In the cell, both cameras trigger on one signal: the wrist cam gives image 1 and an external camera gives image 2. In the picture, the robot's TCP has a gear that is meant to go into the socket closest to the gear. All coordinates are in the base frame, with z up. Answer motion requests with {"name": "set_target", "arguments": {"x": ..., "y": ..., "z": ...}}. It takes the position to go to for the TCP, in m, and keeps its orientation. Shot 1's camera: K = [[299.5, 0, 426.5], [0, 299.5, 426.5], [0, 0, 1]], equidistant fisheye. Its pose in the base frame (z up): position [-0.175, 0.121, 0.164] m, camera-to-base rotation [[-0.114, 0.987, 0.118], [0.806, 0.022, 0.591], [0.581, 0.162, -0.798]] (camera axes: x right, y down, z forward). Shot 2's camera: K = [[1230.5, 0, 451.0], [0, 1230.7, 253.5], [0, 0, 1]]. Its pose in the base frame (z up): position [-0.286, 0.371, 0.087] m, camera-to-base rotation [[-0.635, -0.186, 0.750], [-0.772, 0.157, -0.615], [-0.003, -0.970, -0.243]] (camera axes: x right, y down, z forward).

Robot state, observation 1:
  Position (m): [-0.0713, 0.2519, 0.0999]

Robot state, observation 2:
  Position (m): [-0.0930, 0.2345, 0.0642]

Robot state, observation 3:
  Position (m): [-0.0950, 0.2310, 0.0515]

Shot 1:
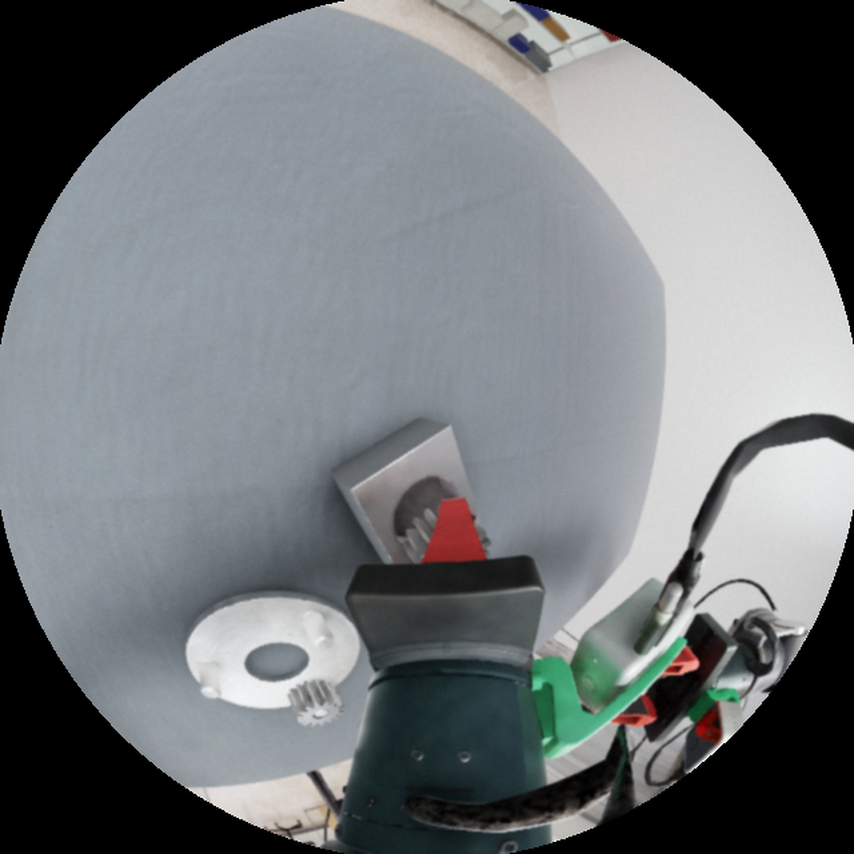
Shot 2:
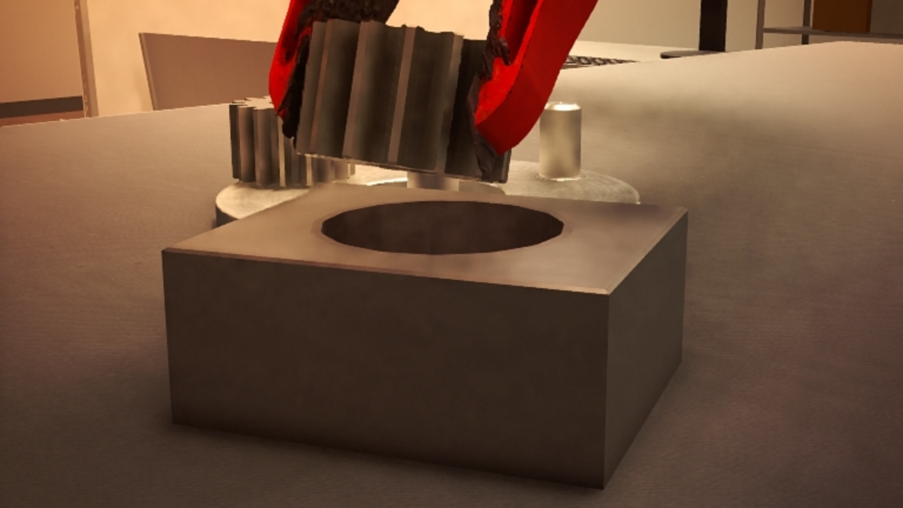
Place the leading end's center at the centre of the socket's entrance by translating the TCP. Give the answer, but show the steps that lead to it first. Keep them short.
Now at [-0.0950, 0.2310, 0.0515]
Move by [-0.0108, -0.0018, -0.0098]
x: -0.0950 - 0.0108 = -0.1058
y: 0.2310 - 0.0018 = 0.2292
z: 0.0515 - 0.0098 = 0.0417
Final answer: {"name": "set_target", "arguments": {"x": -0.1058, "y": 0.2292, "z": 0.0417}}
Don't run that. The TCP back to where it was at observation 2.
{"name": "set_target", "arguments": {"x": -0.0930, "y": 0.2345, "z": 0.0642}}
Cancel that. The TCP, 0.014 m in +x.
{"name": "set_target", "arguments": {"x": -0.0810, "y": 0.2310, "z": 0.0515}}
